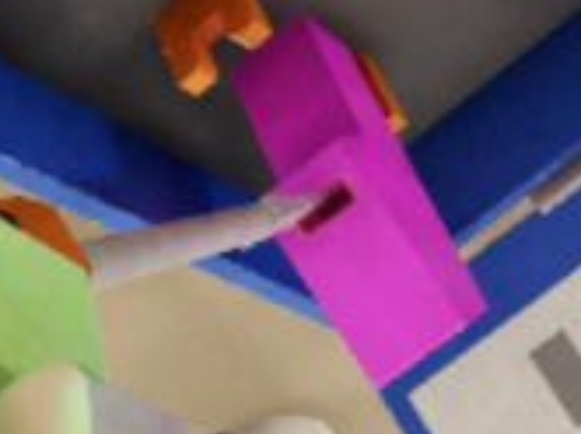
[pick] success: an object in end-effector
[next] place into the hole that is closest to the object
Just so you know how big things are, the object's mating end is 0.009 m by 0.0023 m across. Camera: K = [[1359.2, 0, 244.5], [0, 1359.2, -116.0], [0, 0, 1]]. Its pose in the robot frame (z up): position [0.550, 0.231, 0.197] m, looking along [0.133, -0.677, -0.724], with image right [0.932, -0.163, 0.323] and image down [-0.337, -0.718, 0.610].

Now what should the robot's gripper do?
Move the object 2.8 mm toward the camera. Then slide it straight in.
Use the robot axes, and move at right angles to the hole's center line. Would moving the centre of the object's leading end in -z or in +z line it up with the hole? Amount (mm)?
+z, 1.2 mm
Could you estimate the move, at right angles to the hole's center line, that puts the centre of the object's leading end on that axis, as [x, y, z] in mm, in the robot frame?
[2.5, 0.6, 1.2]
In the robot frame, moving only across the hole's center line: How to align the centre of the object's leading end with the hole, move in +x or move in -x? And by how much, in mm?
+x, 2.5 mm
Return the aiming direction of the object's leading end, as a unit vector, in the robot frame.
[0.41, -0.78, -0.47]
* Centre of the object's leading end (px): [304, 209]
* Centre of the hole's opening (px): [323, 206]
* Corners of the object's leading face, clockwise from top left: [282, 219], [319, 190], [326, 199], [288, 228]
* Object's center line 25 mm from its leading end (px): [255, 222]
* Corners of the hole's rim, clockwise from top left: [291, 214], [339, 176], [355, 199], [306, 236]
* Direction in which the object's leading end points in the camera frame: [0.36, 0.14, 0.92]
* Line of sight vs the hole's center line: 19.3°
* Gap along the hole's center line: 2.4 mm
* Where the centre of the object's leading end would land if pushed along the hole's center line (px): [308, 208]
